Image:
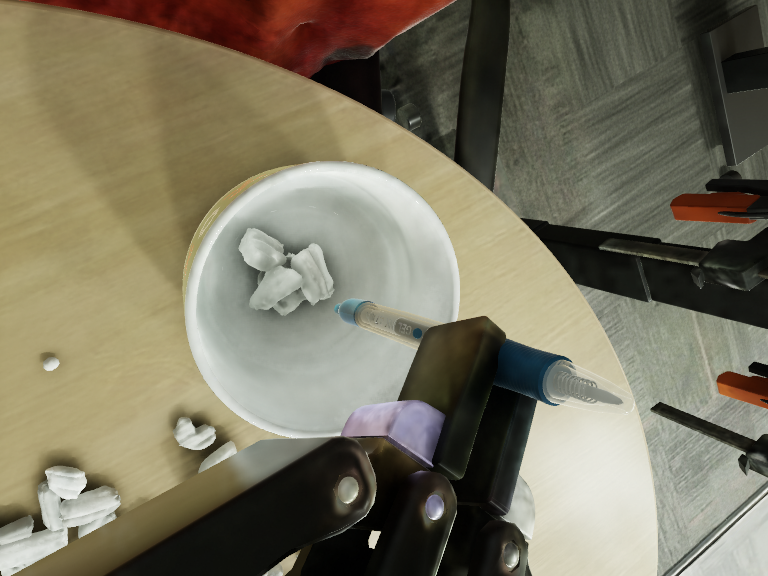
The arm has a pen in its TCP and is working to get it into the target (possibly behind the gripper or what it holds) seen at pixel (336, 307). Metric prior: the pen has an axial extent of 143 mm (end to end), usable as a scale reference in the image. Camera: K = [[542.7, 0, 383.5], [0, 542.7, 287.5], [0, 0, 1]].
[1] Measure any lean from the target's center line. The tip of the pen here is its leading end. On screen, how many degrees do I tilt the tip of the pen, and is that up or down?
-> 6°, up
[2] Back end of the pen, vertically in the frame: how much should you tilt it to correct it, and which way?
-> 6°, down
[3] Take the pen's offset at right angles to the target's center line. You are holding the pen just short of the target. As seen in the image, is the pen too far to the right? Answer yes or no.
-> No
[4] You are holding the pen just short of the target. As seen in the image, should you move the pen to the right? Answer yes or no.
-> Yes
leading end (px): (338, 308)
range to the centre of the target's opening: 22.9 cm
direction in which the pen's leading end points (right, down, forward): [-0.43, -0.09, 0.90]
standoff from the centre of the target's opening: 4.4 mm
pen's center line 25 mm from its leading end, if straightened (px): (358, 323)
